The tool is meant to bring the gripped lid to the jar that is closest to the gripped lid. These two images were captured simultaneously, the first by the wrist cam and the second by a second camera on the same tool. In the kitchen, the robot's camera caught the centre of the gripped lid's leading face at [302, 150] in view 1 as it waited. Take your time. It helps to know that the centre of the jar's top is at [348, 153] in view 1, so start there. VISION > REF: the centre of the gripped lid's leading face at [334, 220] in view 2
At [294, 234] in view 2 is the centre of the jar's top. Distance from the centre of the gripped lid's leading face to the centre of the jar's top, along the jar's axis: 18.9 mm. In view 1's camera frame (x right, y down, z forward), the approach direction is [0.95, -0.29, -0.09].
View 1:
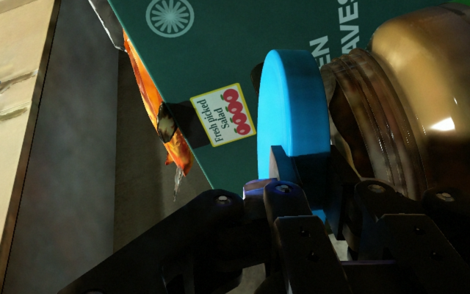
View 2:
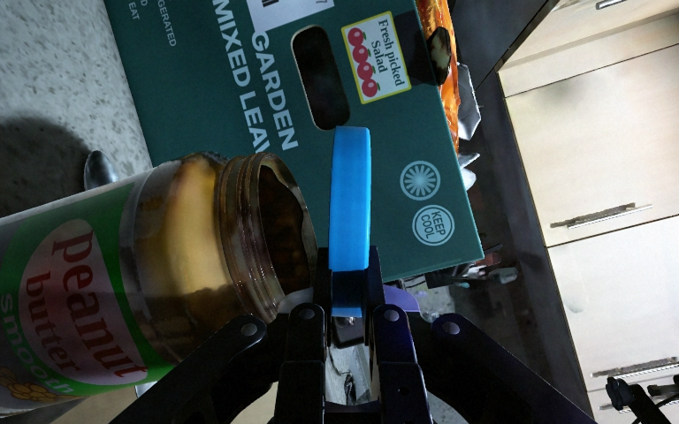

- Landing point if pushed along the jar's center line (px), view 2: [299, 229]
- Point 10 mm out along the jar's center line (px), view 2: [314, 229]
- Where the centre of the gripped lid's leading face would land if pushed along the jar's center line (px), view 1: [340, 138]

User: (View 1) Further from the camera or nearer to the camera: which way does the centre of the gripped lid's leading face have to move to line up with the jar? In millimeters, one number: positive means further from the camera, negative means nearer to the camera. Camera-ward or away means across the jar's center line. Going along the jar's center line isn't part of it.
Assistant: -8

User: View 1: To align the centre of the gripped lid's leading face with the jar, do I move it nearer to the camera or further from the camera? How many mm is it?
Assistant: 8 mm nearer

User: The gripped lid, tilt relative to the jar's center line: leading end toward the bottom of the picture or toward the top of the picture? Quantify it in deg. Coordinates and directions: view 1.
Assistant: 15° down

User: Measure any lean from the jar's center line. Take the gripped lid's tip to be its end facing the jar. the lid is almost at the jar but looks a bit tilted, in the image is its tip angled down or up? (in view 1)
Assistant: its tip is angled down.

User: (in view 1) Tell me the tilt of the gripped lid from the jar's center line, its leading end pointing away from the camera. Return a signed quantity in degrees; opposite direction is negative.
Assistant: +10

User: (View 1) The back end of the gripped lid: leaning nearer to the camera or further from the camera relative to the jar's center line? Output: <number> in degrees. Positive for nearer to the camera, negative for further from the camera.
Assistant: +10
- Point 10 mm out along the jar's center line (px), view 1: [326, 160]
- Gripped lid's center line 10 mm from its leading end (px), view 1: [281, 151]

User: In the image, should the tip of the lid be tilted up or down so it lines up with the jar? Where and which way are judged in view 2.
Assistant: down

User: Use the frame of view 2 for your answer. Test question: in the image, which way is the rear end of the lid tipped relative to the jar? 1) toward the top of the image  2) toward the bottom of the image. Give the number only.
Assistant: 2
